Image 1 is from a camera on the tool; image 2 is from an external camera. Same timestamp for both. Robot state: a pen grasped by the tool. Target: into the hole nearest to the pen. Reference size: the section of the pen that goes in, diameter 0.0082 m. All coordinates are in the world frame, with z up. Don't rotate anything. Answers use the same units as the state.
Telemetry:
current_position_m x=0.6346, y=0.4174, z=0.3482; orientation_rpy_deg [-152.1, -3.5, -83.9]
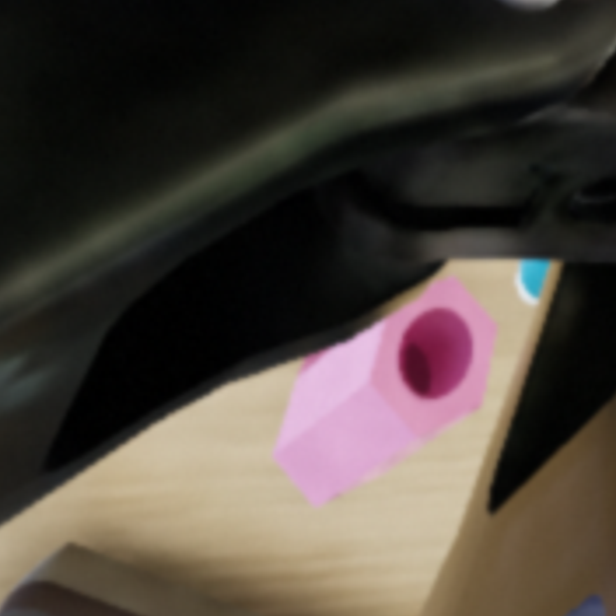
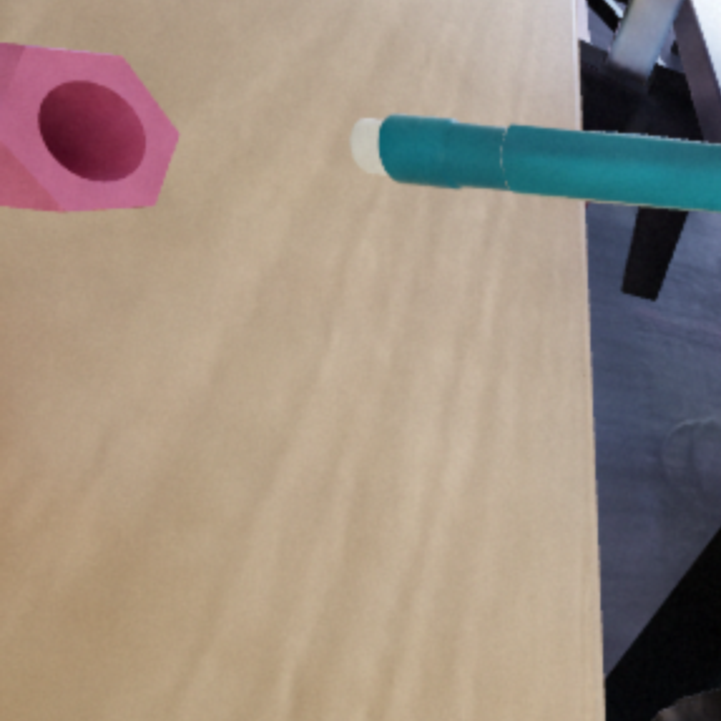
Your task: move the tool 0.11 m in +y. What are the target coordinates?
x=0.6346, y=0.5274, z=0.3482
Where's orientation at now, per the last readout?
[-152.1, -3.5, -83.9]
